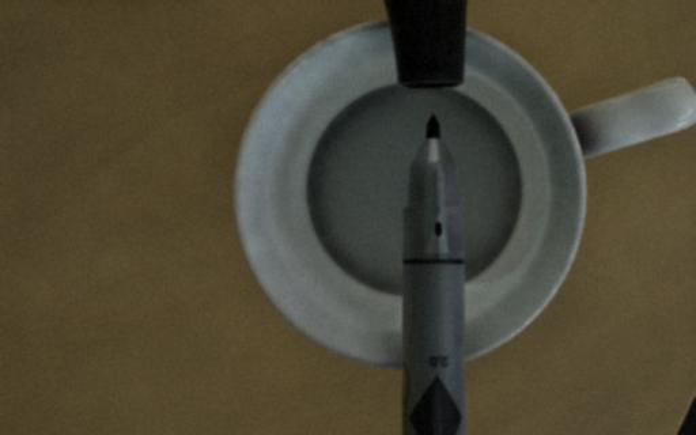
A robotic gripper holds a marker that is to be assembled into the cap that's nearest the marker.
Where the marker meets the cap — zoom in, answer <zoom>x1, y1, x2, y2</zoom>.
<zoom>380, 50, 540, 210</zoom>
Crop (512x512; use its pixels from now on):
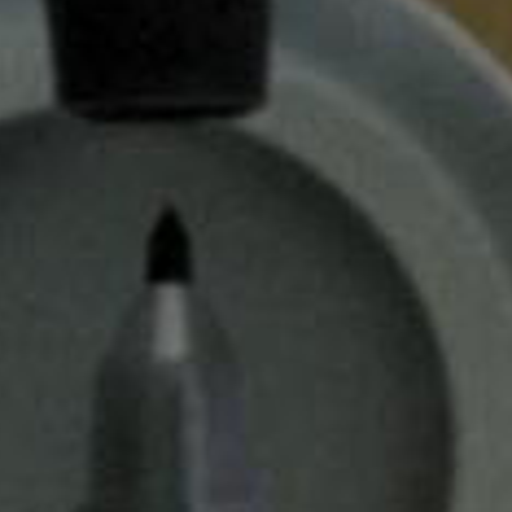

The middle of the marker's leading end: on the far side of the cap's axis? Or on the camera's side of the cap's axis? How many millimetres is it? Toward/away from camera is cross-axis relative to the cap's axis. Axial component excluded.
Can't tell exactly from this view: probably between 9.0 mm to the camera's side and 5.0 mm to the far side. I'd look again from closer, or from another side.

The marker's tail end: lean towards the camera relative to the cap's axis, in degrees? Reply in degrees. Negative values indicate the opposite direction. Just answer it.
7

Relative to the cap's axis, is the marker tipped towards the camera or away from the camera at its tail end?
Towards
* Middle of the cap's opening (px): [161, 111]
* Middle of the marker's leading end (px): [168, 199]
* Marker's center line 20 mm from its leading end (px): [169, 457]
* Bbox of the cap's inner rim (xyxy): [69, 101, 253, 120]
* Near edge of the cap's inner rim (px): [161, 101]
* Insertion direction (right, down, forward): [0.00, -1.00, -0.07]
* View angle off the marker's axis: 79°
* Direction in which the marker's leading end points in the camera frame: [0.01, -1.00, 0.06]
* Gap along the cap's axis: 6.6 mm
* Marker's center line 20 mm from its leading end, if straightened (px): [166, 458]
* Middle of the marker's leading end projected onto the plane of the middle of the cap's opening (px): [169, 113]
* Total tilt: 7°
